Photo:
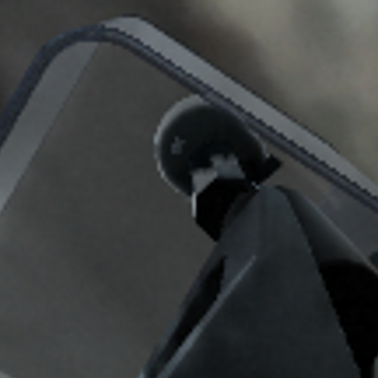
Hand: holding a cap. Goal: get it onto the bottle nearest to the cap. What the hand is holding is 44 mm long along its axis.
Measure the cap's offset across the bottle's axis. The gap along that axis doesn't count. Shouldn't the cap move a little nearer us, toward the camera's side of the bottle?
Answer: Yes
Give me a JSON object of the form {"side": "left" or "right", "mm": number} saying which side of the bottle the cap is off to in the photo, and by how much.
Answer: {"side": "right", "mm": 6.0}
